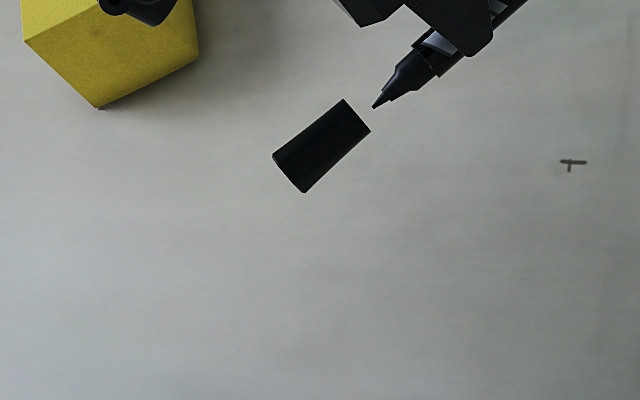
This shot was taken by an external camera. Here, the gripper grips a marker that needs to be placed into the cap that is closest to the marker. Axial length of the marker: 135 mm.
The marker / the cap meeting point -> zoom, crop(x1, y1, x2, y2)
crop(280, 20, 420, 160)
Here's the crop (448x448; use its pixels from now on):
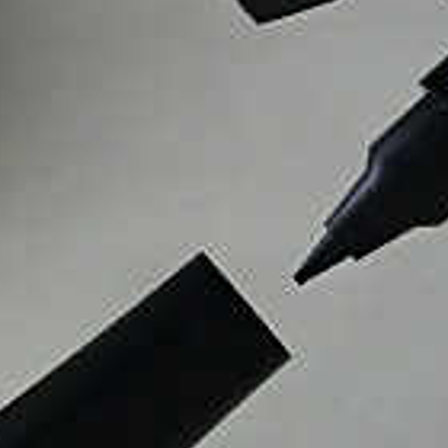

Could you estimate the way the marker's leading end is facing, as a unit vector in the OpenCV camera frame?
[-0.75, 0.66, 0.06]

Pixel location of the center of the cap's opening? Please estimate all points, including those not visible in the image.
[247, 304]

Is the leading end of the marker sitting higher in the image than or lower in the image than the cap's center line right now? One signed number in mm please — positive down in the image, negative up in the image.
1.5

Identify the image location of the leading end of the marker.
[296, 281]

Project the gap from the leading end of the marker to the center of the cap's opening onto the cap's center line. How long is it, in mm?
5.4 mm

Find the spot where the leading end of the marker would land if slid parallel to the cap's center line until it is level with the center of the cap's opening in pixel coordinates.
[256, 315]

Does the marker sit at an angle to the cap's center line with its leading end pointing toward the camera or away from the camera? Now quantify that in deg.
away, 1°

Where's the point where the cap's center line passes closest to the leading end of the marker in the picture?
[286, 270]

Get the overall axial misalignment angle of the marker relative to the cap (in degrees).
1°
